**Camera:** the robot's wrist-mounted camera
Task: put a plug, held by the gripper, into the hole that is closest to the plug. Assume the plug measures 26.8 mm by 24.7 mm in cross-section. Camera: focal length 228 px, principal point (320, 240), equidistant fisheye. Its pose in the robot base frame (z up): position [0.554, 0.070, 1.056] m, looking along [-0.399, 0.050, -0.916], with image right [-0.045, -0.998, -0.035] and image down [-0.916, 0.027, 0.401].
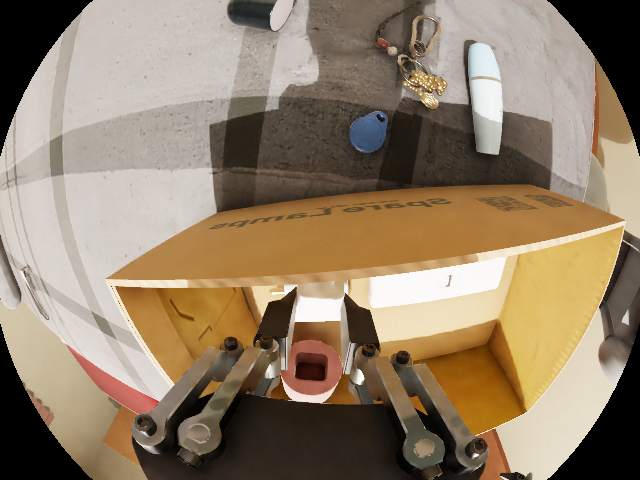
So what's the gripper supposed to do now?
Tilt the plug's rear end 7 degrees further from the camera, pivoting on its leading end. Move the plug 19.7 mm nearer to the camera. Then push it straight in.

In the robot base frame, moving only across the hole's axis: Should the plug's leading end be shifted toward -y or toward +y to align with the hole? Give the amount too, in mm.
+y, 1.2 mm

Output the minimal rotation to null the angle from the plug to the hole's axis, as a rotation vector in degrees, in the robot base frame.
[1, 7, -1]

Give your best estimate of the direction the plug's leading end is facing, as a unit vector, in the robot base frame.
[-0.92, 0.11, -0.37]

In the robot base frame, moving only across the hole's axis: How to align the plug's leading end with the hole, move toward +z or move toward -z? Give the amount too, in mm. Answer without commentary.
+z, 19.0 mm
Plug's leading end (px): (319, 303)
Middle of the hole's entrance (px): (311, 366)
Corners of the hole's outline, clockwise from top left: (296, 351), (328, 354), (327, 381), (293, 378)
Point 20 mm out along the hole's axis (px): (312, 358)
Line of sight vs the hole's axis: 20 degrees
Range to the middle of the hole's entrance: 20.7 cm
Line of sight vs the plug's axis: 28 degrees
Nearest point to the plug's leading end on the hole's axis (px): (316, 328)
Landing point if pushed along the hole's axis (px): (313, 346)
